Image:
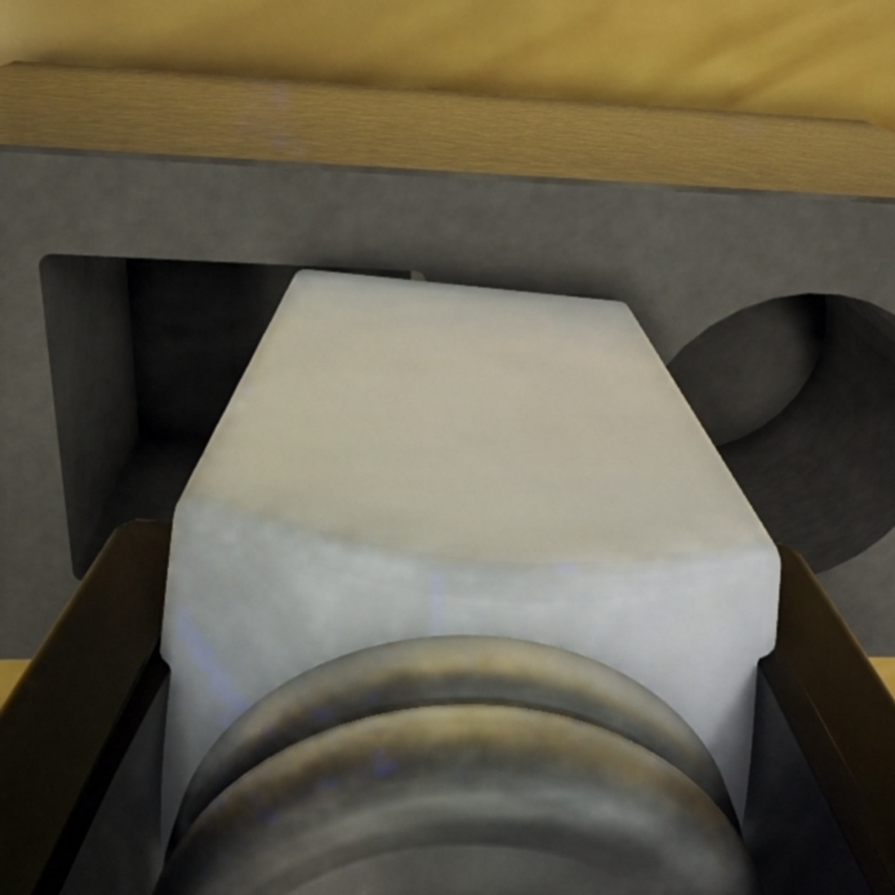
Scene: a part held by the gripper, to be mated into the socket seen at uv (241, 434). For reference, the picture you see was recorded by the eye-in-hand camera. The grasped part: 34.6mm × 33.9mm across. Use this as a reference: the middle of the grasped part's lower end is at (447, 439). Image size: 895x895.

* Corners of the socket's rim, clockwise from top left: (37, 253), (427, 271), (409, 584), (73, 582)
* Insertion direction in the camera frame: [-0.11, -0.43, 0.90]
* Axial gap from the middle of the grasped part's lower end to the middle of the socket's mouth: 2.5 mm
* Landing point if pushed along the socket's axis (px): (446, 429)
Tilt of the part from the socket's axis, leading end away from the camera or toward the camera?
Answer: Away
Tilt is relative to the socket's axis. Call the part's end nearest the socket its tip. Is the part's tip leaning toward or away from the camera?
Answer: It's leaning away from the camera.
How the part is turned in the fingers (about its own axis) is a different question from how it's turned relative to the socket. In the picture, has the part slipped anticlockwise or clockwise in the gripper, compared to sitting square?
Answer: clockwise
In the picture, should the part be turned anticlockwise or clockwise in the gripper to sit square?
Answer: anticlockwise
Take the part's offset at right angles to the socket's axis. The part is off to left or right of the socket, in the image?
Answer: Right
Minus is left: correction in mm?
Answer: -21.8 mm
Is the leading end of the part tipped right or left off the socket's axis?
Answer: Right
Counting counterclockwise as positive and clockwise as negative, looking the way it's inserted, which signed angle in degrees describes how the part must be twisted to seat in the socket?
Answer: 2.3°
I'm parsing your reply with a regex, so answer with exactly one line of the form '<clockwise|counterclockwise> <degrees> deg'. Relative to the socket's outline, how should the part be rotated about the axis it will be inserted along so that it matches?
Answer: counterclockwise 2.3 deg
